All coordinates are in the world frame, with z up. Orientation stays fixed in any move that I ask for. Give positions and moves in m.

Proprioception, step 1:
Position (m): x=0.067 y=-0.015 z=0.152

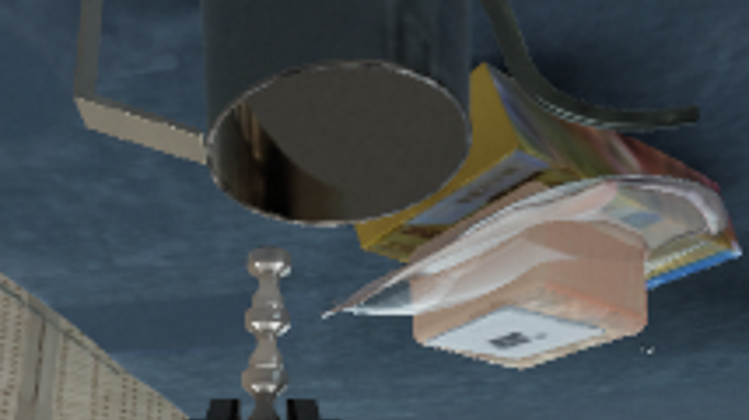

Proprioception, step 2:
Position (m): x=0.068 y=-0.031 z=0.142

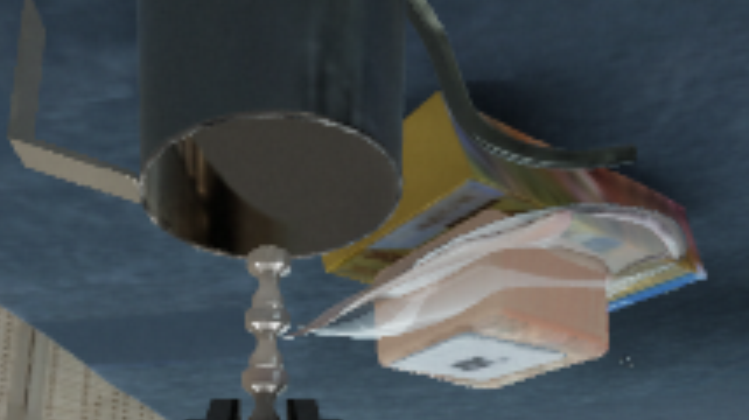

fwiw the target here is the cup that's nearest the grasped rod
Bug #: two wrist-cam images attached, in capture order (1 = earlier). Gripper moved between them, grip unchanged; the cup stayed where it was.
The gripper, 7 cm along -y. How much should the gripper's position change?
x=0.000 y=-0.070 z=0.000

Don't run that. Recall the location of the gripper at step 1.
x=0.067 y=-0.015 z=0.152
